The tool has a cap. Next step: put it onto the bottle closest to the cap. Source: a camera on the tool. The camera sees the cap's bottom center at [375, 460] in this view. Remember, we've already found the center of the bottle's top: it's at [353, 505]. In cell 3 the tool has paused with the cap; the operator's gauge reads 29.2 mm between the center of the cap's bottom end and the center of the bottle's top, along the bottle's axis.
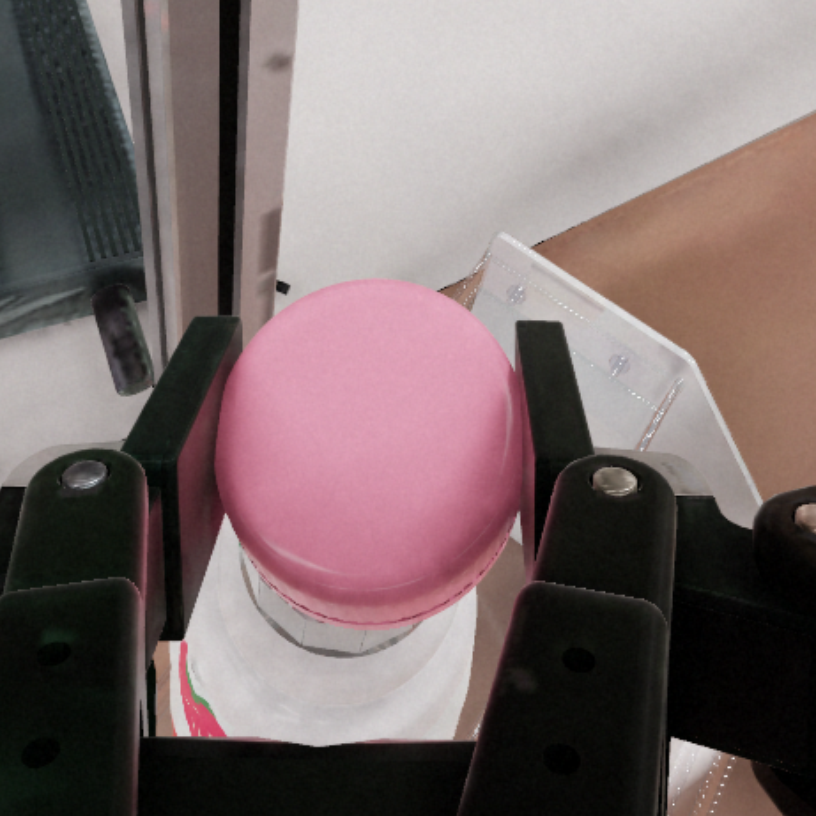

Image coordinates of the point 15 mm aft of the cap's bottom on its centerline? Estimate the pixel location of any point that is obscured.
[370, 424]
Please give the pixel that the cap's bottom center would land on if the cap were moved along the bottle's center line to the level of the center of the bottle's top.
[358, 534]
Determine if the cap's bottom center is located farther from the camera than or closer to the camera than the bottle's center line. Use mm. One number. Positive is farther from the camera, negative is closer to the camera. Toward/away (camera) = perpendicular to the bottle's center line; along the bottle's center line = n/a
-4.0
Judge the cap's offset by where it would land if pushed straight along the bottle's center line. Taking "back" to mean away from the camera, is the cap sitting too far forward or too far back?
too far forward
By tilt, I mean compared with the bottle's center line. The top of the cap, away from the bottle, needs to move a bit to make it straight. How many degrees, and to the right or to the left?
7° to the right
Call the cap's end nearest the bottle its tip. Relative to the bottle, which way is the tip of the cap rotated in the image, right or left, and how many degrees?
Right, 7 degrees
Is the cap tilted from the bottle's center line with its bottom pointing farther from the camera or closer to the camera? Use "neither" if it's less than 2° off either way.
farther
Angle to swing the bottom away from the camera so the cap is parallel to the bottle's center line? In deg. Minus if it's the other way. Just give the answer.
-7
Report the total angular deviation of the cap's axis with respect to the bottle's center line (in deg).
10°
